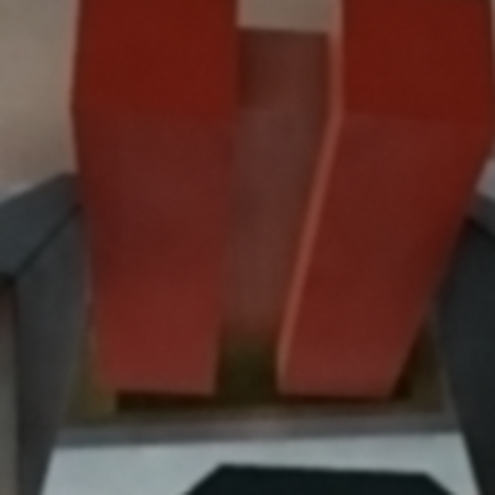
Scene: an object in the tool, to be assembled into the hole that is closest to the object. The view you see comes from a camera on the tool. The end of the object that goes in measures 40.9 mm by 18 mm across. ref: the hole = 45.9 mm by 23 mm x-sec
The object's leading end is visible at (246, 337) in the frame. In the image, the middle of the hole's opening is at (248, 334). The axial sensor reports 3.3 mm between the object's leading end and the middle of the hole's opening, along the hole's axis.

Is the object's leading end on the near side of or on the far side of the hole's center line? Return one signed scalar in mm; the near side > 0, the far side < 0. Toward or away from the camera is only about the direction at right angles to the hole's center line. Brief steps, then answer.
Leading end at (246, 337), hole at (248, 334)
Gap along the axis ≈ 3.3 mm
Pushed straight in, it lands at (248, 348)
Its miss has a component of 13.9 px to the near side
Scale that way ≈ 6.14 px/mm
Offset = 13.9 / 6.14 = 2.3 mm
Final answer: 2.3
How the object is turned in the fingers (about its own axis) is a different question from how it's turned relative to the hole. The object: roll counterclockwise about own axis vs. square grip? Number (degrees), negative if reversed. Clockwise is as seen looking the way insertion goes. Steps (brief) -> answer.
Across its leading end, its midline runs from (103, 331) to (385, 344)
Square in the fingers, that would run from (103, 331) to (385, 344)
So it's rolled about 0°
Final answer: 0
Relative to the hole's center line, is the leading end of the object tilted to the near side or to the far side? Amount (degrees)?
3 degrees to the far side
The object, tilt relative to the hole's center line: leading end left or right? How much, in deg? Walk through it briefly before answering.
Leading end at (246, 337)
50 mm back along its center line: (277, 133)
If it were straight, that would be at (189, 131)
The difference has a component of 83.8 px right
At about 8.86 px/mm, that's 83.8 / 8.86 = 9.5 mm
Its rear end leans asin(9.5 / 50) = 11° that way, so its leading end points left
Final answer: 11 degrees left
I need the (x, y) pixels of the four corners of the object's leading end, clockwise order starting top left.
(107, 275), (384, 289), (387, 401), (99, 389)
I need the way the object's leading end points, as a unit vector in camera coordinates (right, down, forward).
[-0.11, 0.46, 0.88]
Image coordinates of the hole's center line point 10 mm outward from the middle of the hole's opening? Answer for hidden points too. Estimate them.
(239, 300)
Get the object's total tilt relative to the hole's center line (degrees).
11
